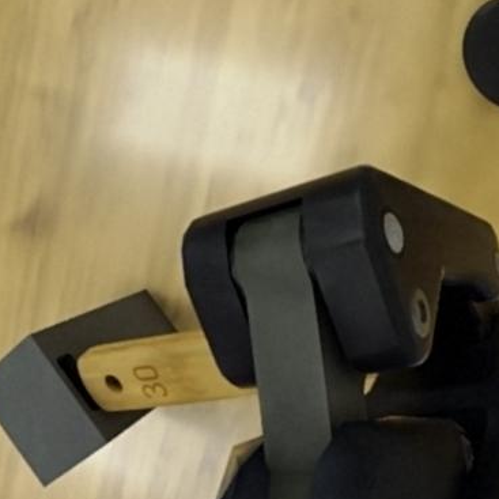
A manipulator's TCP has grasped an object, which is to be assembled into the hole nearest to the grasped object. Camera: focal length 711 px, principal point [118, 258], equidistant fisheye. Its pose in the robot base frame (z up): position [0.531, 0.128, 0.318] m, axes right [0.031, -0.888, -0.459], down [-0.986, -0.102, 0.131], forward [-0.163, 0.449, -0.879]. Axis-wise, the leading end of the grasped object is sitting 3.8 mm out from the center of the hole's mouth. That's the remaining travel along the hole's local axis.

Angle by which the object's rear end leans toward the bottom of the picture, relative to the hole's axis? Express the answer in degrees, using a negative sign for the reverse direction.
20.0
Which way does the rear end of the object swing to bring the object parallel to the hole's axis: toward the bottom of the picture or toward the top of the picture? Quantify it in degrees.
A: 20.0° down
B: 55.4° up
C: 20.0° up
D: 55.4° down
C
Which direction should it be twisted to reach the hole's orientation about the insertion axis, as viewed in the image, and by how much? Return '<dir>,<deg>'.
clockwise,11.1
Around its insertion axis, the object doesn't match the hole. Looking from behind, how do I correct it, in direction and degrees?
Clockwise by 11.1°
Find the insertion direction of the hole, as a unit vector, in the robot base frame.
[-0.69, 0.73, 0.00]
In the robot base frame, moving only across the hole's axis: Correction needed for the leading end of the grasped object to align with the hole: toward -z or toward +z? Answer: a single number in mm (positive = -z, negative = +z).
0
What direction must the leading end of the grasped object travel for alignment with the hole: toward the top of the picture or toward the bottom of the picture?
up
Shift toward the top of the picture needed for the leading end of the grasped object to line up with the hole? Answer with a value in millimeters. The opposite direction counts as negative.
2
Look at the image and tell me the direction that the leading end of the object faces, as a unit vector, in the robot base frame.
[-0.34, 0.90, -0.27]
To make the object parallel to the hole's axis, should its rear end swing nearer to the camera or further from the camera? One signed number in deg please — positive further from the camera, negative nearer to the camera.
18.7
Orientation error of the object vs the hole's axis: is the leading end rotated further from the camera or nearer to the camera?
further
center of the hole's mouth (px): [81, 381]
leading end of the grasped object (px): [90, 380]
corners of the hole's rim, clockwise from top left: [54, 358], [69, 351], [107, 404], [93, 413]
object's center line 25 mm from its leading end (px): [137, 374]
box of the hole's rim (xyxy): [54, 351, 107, 413]
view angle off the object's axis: 41.7°
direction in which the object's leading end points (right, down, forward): [-0.69, 0.21, 0.69]
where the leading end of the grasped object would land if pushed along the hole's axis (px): [84, 385]
